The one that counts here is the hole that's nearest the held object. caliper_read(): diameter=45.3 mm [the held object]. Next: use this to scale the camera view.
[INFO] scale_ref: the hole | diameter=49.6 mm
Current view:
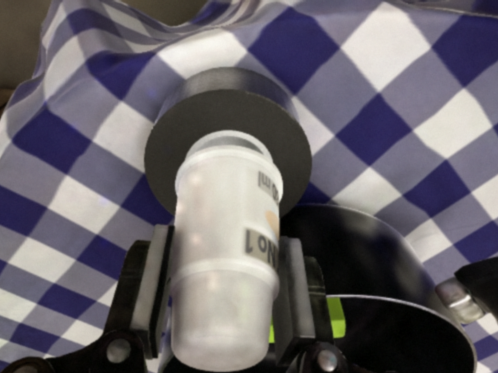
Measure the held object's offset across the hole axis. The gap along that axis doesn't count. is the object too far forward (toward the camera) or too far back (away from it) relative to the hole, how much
too far forward, 34 mm

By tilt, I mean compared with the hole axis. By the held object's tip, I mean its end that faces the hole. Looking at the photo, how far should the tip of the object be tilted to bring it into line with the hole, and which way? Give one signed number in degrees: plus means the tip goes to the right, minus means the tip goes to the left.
-2°

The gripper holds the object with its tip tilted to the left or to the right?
The tip is tilted to the right.

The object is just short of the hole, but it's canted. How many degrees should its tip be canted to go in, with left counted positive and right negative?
+2°

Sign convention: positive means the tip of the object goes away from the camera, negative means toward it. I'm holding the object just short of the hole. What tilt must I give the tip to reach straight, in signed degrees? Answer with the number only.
11

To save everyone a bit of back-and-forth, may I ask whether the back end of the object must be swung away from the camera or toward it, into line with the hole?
Toward
